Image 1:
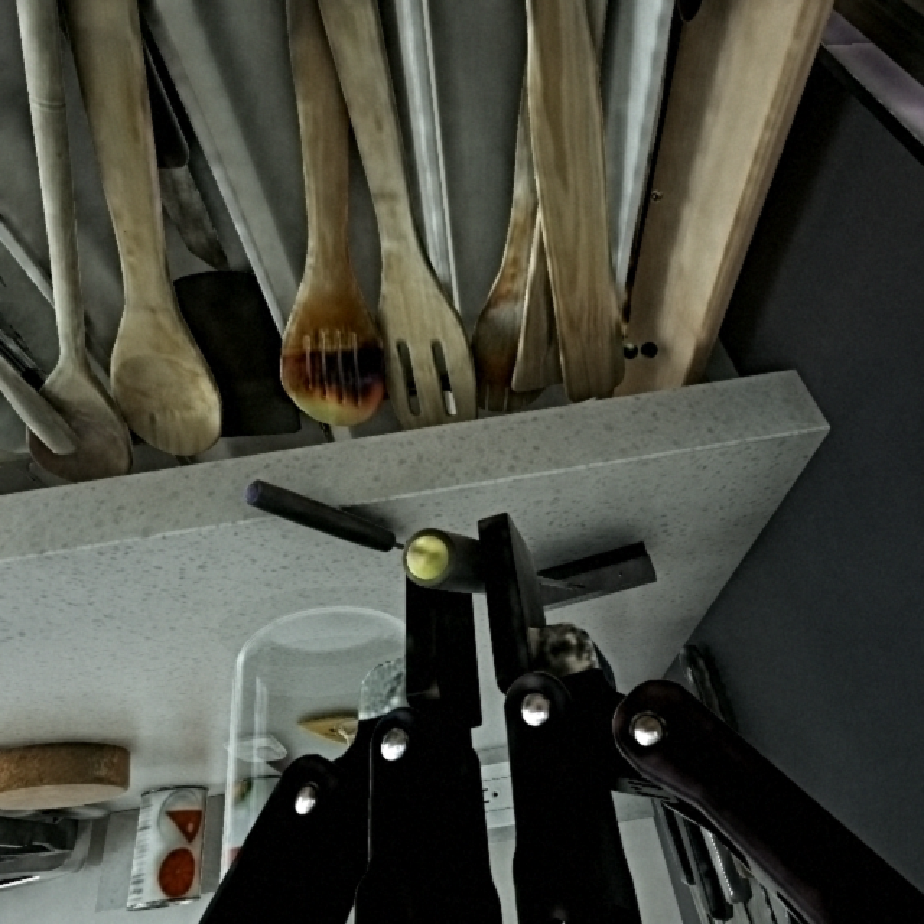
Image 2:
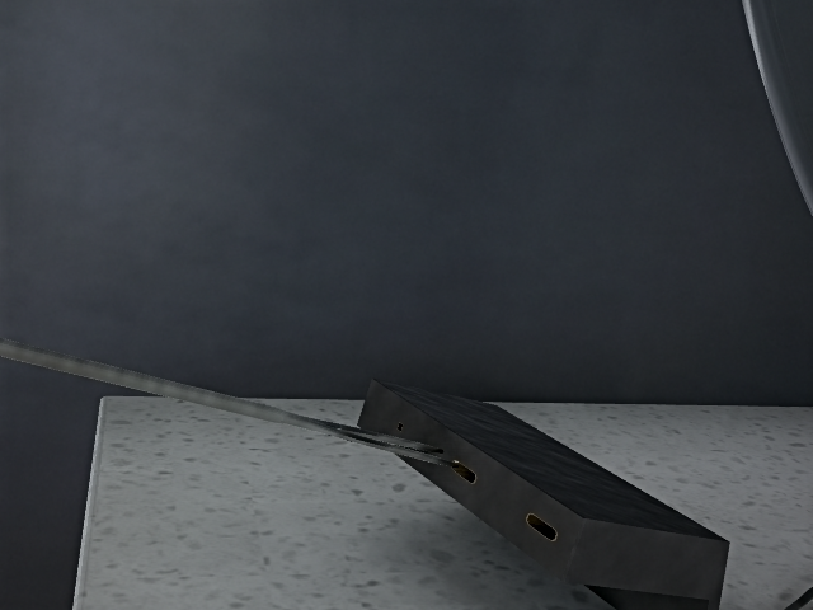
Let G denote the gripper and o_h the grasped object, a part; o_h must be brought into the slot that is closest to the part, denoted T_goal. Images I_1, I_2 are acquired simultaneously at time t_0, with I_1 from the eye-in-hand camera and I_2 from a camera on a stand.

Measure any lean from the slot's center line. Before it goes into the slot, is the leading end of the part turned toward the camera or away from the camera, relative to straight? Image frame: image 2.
away
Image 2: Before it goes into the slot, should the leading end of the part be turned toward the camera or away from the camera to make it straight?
toward
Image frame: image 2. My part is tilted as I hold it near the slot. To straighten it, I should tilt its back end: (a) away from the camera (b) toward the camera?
a
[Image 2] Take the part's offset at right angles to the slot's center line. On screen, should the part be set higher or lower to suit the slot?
lower
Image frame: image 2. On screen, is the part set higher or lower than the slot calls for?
higher
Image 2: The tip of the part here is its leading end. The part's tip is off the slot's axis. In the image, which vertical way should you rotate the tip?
Up
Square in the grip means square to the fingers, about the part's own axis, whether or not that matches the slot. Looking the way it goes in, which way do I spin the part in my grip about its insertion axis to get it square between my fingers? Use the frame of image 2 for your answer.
Counterclockwise
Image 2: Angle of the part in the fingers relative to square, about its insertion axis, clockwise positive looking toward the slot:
+5.7°
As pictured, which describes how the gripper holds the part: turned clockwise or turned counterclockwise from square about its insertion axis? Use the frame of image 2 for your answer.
It's held turned clockwise from square.
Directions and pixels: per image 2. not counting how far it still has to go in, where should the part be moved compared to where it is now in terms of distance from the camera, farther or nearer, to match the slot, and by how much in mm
nearer, 2.0 mm
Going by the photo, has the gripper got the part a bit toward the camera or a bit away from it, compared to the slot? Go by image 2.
A bit away from the camera, 2.0 mm.
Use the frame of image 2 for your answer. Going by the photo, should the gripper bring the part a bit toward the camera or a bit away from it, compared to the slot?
A bit toward the camera, 2.0 mm.
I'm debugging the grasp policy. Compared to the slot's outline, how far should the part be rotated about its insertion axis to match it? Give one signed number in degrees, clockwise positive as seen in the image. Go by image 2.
-6.1°
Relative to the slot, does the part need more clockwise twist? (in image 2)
No.
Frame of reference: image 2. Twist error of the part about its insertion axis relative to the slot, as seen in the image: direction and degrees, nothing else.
clockwise 6.1°
